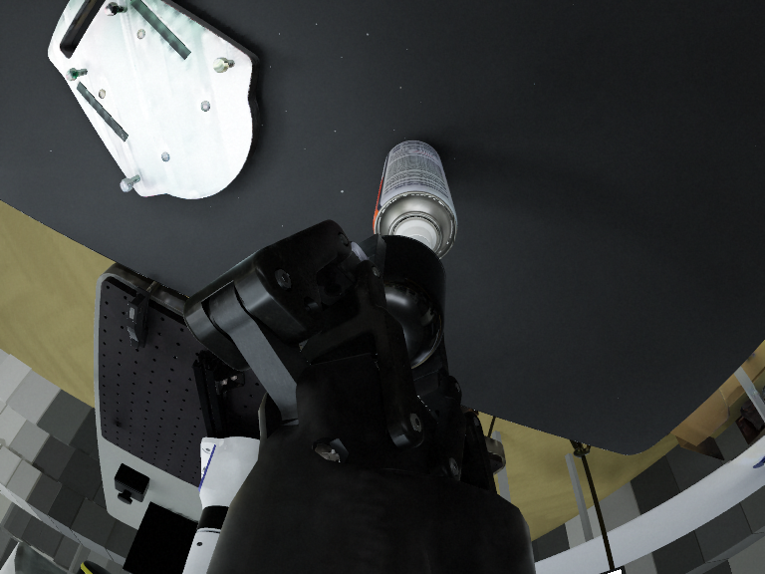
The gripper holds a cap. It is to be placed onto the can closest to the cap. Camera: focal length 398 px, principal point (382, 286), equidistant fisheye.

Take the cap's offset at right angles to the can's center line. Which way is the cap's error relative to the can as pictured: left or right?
Left
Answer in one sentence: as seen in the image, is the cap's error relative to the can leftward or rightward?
Its error is leftward.
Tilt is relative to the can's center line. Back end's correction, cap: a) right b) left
a
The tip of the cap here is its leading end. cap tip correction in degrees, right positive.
-5
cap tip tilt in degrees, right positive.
5
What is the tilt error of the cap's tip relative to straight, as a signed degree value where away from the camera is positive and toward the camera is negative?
+2°
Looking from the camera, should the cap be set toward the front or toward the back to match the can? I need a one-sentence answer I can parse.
It should be set toward the front.
